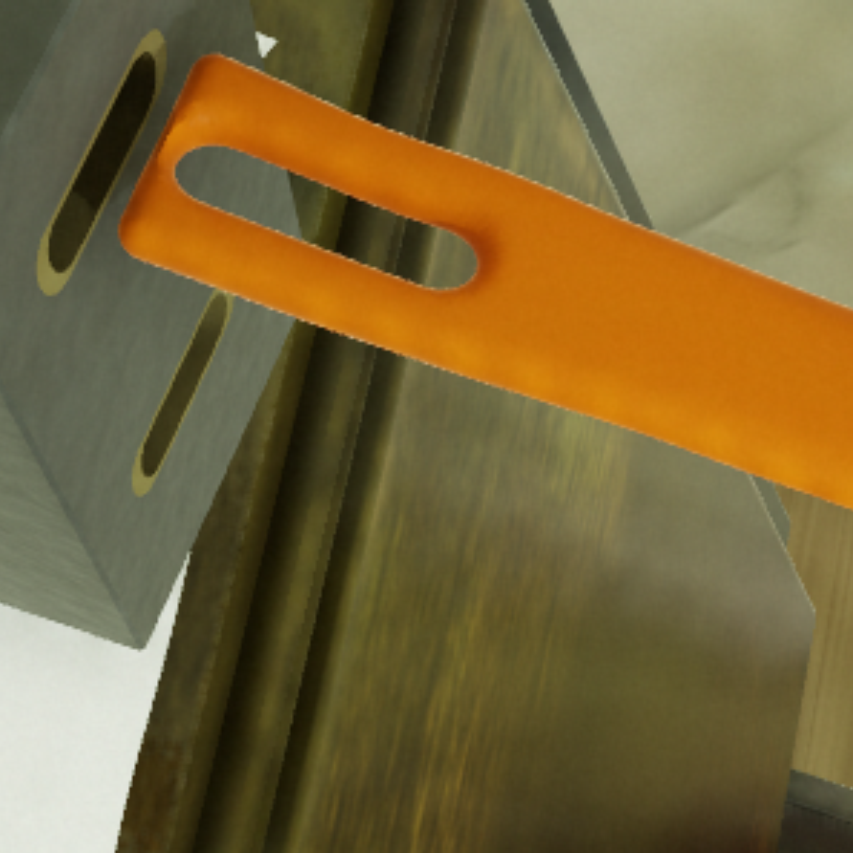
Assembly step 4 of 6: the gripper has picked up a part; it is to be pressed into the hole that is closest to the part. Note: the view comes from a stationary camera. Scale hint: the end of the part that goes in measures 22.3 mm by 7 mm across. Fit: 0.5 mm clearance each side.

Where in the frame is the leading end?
(153, 148)
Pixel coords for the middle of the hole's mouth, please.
(103, 162)
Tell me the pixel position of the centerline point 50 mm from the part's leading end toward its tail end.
(660, 342)
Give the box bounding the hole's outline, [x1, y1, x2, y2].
[48, 51, 156, 273]
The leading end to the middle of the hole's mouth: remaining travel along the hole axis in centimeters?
0.38 cm
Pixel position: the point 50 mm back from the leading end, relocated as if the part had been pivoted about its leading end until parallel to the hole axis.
(664, 322)
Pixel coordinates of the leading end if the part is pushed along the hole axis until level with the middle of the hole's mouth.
(115, 135)
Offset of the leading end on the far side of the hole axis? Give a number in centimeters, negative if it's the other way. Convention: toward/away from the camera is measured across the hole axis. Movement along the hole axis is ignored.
0.08
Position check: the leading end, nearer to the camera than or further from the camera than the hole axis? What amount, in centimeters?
Further, 0.08 cm
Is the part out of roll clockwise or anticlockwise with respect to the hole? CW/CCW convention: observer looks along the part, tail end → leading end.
Clockwise
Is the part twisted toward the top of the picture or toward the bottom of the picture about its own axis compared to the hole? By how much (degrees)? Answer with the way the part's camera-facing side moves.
Up, 4 degrees
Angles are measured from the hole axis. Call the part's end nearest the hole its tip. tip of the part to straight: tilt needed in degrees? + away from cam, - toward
+10°
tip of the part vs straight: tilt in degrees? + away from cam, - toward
-10°
